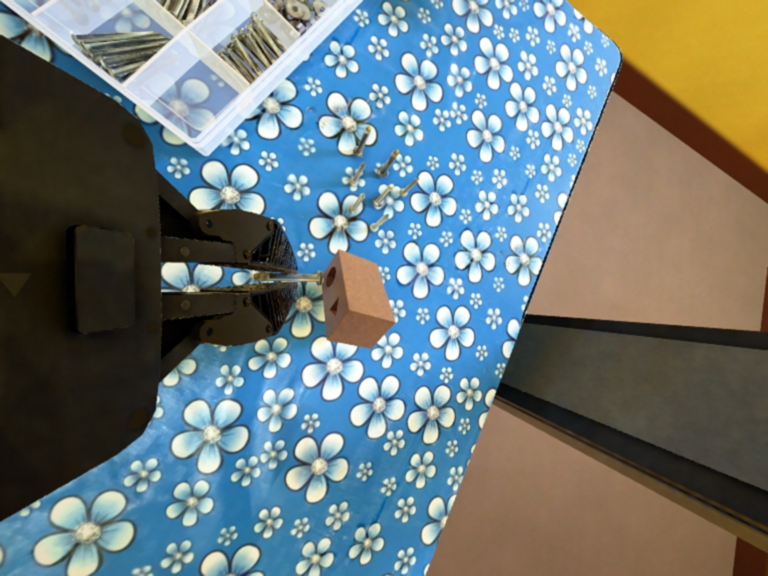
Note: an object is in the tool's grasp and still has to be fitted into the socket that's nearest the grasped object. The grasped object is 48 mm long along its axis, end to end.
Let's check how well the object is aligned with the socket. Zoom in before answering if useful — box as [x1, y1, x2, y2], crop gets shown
[250, 230, 350, 330]
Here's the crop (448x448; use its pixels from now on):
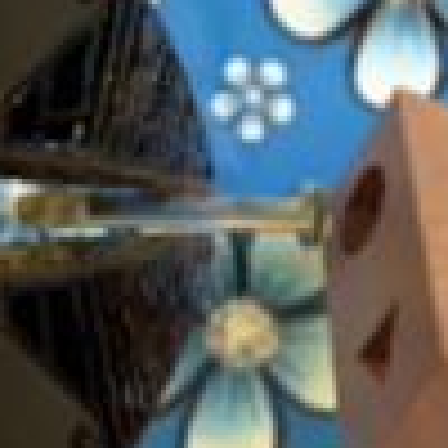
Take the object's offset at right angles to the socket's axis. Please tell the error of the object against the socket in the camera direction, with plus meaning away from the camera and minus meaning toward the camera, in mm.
+8.0 mm
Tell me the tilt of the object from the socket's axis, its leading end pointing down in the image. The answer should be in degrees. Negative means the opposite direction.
-15
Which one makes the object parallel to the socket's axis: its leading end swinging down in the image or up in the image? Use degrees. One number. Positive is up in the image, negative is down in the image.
-15
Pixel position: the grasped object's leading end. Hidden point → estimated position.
(325, 215)
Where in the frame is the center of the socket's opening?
(362, 210)
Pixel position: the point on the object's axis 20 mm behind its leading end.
(206, 213)
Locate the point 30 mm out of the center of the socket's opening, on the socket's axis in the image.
(183, 153)
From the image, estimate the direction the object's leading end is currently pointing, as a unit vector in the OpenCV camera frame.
[0.83, 0.00, 0.55]
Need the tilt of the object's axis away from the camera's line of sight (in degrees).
69
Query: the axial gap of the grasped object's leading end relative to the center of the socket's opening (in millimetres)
3.0
